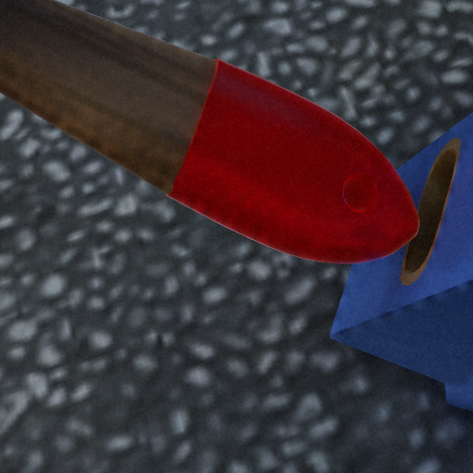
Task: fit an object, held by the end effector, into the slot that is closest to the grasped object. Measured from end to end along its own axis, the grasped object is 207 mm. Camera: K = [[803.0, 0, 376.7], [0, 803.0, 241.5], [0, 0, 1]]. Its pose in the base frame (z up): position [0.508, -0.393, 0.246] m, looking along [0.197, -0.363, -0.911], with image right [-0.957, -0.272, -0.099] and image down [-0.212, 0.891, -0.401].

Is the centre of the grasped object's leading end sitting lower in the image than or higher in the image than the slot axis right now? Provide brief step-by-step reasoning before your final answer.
Leading end at (413, 232), slot at (430, 209)
Gap along the axis ≈ 0.8 mm
Pushed straight in, it lands at (416, 233)
Its miss has a component of 27.3 px down in the image
Scale that way ≈ 5.11 px/mm
Offset = 27.3 / 5.11 = 5.3 mm
Answer: lower

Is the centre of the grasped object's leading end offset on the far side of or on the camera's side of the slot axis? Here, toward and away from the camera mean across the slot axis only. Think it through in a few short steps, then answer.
Leading end at (413, 232), slot at (430, 209)
Gap along the axis ≈ 0.8 mm
Pushed straight in, it lands at (416, 233)
Its miss has a component of 2.4 px away from the camera
Scale that way ≈ 1.68 px/mm
Offset = 2.4 / 1.68 = 1.4 mm
Answer: far side

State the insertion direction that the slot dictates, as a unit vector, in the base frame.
[-0.86, 0.00, -0.50]

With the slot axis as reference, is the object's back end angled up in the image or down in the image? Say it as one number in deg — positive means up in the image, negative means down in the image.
+1

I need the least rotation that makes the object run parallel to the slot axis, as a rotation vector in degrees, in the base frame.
[2, 10, -3]

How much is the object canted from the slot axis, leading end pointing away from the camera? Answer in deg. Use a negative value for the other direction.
+10

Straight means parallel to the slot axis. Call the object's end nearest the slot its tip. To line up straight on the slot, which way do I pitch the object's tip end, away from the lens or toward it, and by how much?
Toward the lens, 10°

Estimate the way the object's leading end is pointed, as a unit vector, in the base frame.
[-0.76, -0.05, -0.65]

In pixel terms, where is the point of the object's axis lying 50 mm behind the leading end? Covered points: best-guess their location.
(179, 119)

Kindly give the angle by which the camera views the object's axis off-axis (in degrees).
61 degrees

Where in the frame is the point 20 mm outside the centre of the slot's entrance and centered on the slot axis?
(339, 167)

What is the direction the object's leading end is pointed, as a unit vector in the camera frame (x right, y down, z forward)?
[0.81, 0.37, 0.46]

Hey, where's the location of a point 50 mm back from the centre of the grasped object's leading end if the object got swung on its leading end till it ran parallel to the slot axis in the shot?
(172, 123)
